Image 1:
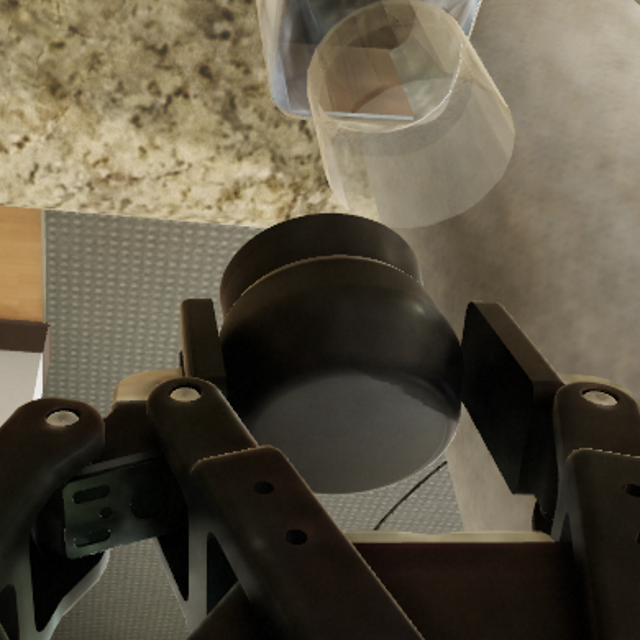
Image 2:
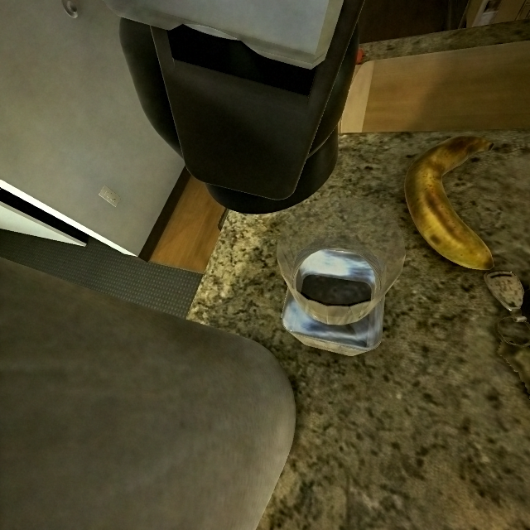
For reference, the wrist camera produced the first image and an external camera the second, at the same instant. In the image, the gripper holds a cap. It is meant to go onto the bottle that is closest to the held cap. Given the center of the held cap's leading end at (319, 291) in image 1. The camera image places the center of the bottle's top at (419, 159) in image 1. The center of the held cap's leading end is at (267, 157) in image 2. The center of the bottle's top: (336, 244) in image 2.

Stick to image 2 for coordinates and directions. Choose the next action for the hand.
Move the cap 18.6 mm right and 28.9 mm toward the camera. Then push it straight on.
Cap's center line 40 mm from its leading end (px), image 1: (345, 428)
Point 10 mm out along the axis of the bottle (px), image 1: (429, 185)
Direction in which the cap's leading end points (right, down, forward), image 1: [0.00, -0.64, 0.77]
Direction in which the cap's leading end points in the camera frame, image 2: [0.23, 0.38, 0.90]
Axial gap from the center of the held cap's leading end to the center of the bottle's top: 18.7 mm
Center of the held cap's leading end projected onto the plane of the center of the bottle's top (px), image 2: (277, 193)
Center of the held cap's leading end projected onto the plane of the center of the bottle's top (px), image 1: (309, 240)
